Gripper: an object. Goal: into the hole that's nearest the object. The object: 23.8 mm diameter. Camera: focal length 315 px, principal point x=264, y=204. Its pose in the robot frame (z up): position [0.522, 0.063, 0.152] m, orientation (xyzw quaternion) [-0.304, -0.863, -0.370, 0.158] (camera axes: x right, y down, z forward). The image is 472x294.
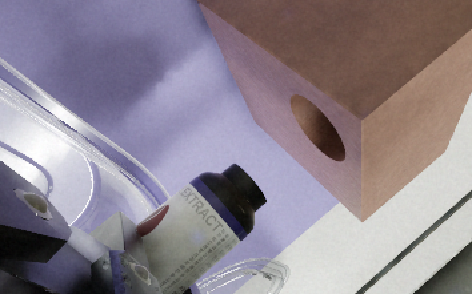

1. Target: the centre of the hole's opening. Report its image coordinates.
x=316, y=129

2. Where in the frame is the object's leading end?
x=249, y=183

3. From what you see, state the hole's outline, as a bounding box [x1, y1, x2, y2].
[290, 94, 345, 161]

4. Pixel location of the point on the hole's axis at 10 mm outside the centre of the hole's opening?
x=294, y=148

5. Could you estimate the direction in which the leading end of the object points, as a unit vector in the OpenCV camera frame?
[0.74, -0.65, 0.17]

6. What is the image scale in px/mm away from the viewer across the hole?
1.0

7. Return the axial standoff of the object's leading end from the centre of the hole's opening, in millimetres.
29.1 mm

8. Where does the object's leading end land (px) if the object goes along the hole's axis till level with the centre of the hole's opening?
x=319, y=124

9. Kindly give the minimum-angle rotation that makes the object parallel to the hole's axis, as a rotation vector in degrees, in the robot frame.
[0, 6, 4]

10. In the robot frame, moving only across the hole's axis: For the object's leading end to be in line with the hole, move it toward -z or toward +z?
-z

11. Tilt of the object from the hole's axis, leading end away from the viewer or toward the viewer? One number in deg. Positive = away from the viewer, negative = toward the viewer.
7

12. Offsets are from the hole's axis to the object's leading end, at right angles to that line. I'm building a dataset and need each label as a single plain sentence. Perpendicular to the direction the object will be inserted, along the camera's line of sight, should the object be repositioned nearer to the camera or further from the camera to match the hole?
It should be repositioned further from the camera.

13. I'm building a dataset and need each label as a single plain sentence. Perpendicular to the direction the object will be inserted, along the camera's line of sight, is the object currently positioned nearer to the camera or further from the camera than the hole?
It is positioned nearer to the camera.

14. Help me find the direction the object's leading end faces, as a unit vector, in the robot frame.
[-0.99, 0.08, -0.10]

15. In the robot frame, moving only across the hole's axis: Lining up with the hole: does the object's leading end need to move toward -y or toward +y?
+y
